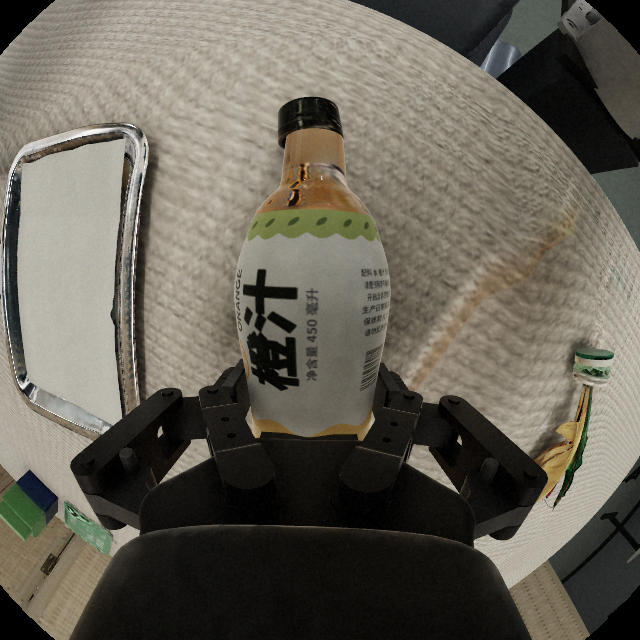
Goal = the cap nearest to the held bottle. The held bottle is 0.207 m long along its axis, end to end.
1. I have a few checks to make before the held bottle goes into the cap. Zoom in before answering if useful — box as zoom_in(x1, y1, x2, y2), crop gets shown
zoom_in(130, 40, 470, 380)
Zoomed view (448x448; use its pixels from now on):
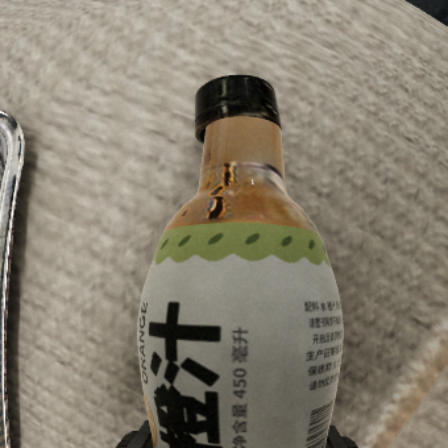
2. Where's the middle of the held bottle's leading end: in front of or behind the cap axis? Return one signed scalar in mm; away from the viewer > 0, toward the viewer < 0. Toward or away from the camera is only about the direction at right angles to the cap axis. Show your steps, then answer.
Leading end at (243, 131), cap at (238, 133)
Gap along the axis ≈ 2.0 mm
Pushed straight in, it lands at (242, 126)
Its miss has a component of 7.0 px toward the viewer
Scale that way ≈ 1.01 px/mm
Offset = 7.0 / 1.01 = 6.9 mm
So: -6.9
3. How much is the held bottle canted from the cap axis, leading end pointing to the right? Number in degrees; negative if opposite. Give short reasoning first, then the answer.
Leading end at (243, 131)
50 mm back along its center line: (241, 269)
If it were straight, that would be at (255, 269)
The difference has a component of 14.2 px to the left
At about 2.97 px/mm, that's 14.2 / 2.97 = 4.8 mm
Its rear end leans asin(4.8 / 50) = 6° that way, so its leading end points to the right
So: +6
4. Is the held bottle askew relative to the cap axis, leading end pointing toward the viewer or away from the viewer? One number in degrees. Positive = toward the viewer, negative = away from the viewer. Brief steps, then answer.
If it were straight, the held bottle would be seen about 68° from end-on
It's seen about 67° from end-on
Its rear end leans 68 - 67 = 1° toward the viewer, so its leading end points away from the viewer
So: -1
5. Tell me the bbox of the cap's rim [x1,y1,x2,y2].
[199, 118, 277, 146]
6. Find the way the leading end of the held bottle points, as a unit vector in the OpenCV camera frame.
[0.01, -0.97, -0.23]
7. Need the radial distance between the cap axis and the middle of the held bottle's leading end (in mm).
7.2
